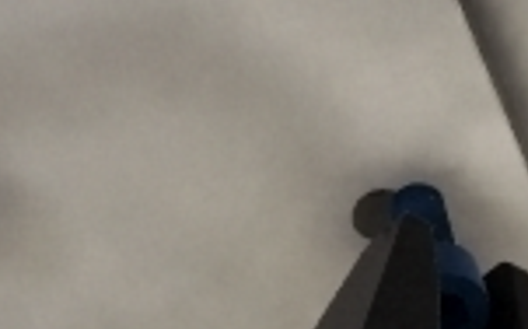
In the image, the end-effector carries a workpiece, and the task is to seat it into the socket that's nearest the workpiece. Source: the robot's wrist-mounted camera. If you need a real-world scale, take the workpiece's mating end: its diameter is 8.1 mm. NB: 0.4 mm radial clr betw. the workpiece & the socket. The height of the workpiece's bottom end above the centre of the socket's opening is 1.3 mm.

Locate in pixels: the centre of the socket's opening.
(382,216)
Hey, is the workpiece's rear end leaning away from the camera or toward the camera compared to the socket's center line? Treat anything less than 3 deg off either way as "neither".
neither
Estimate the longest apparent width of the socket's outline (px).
60 px
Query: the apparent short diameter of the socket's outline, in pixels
51 px
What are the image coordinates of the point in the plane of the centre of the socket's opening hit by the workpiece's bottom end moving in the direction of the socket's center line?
(415,200)
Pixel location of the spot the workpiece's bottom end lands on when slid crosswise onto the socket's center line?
(383,220)
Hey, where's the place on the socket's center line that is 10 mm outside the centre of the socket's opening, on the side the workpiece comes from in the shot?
(388,253)
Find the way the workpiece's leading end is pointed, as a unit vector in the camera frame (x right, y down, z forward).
[-0.12, -0.49, 0.86]
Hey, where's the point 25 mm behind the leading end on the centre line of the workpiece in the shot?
(438,301)
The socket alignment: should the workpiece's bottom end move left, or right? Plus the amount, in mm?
Left, 5.3 mm
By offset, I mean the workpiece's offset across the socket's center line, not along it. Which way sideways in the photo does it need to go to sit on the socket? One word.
left
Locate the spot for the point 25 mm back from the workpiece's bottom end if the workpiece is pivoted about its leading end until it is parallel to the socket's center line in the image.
(437,305)
